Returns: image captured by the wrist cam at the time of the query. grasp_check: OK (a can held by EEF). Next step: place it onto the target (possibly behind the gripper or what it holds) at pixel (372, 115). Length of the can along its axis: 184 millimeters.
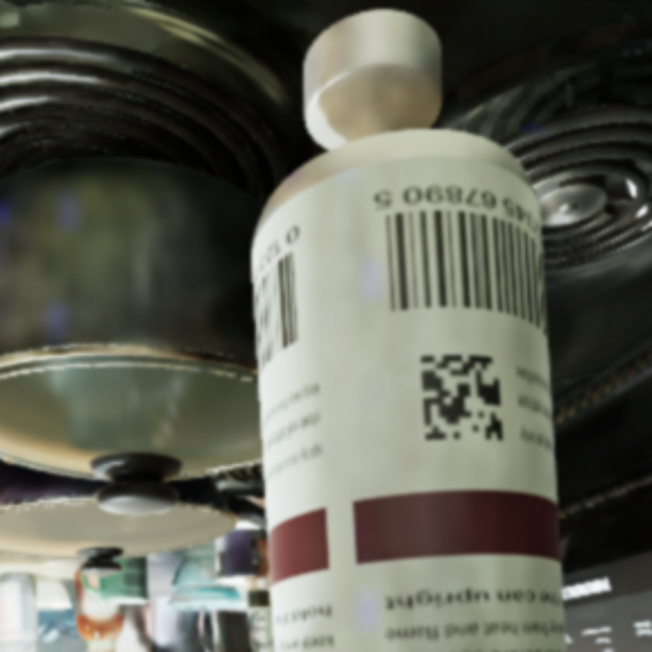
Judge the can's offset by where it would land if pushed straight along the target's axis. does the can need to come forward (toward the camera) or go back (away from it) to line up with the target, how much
back, 1.9 mm
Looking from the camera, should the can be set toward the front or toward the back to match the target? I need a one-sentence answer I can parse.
It should be set toward the back.
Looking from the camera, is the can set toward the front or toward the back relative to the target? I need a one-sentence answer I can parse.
It is set toward the front.
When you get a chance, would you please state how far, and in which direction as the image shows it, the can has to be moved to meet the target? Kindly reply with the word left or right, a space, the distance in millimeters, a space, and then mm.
left 2.6 mm
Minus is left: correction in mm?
-2.6 mm
